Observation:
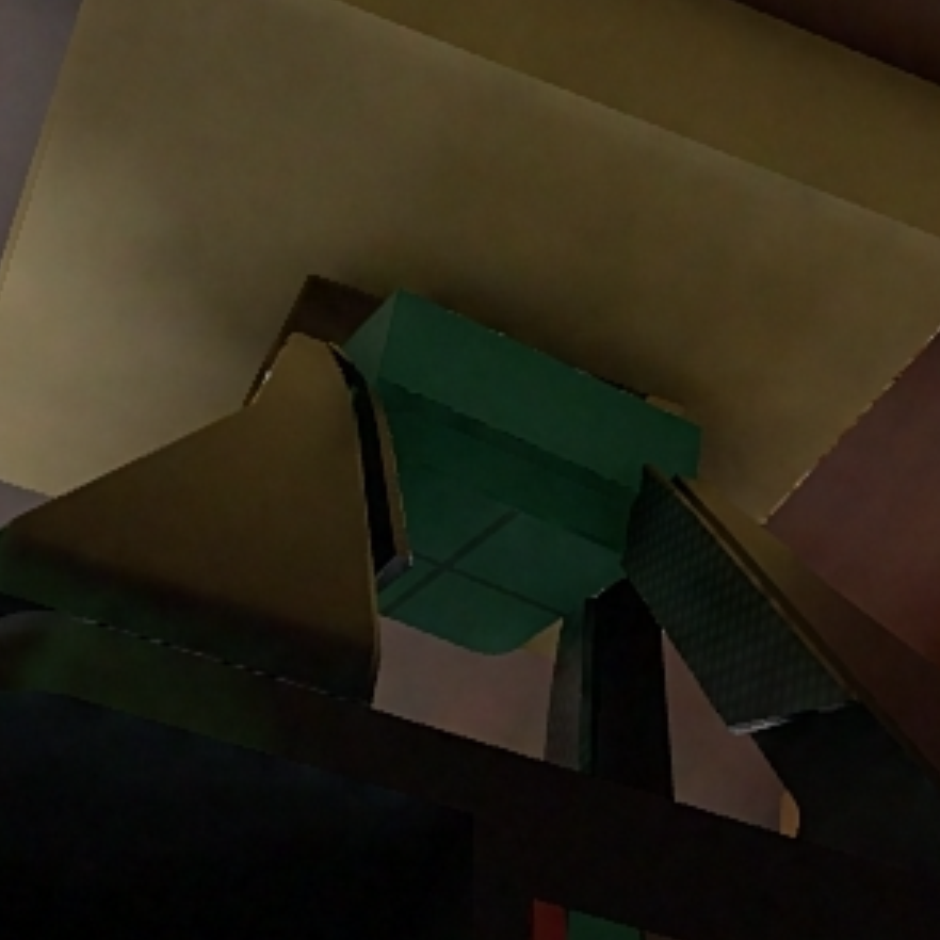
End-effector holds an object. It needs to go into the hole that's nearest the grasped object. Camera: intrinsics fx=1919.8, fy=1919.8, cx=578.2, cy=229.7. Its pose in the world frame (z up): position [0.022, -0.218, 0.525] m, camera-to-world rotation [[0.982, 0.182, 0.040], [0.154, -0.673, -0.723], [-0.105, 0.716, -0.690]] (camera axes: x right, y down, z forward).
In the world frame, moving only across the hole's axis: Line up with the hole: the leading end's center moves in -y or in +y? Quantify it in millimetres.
6 mm -y
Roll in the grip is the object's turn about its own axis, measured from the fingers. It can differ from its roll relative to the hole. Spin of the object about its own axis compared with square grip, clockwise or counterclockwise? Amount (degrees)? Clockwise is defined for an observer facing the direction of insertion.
8° clockwise
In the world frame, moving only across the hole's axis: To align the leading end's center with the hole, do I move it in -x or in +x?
-x
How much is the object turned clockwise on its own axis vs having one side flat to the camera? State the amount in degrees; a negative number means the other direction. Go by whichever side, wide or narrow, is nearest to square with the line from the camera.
+23
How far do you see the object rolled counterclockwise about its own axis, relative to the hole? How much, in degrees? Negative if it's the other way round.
-9
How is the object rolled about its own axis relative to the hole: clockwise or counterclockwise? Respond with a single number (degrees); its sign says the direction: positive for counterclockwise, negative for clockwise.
-9
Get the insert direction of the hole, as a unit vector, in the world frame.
[0.00, 0.00, -1.00]
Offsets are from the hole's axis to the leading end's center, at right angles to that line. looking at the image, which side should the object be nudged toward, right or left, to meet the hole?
left
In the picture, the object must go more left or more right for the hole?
More left
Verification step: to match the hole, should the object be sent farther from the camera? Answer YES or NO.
YES
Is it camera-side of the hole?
Yes.
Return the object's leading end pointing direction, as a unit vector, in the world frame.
[0.01, 0.08, -1.00]
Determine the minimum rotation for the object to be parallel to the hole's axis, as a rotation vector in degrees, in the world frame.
[-5, 0, 0]
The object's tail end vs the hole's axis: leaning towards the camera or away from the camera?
Away
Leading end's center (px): x=470, y=433
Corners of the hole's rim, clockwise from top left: x=309, y=272, x=686, y=408, x=535, y=598, x=200, y=487
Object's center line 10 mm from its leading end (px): x=452, y=526
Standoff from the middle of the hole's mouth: 2 mm
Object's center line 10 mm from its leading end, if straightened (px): x=454, y=521
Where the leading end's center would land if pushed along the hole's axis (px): x=473, y=416
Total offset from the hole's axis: 7 mm
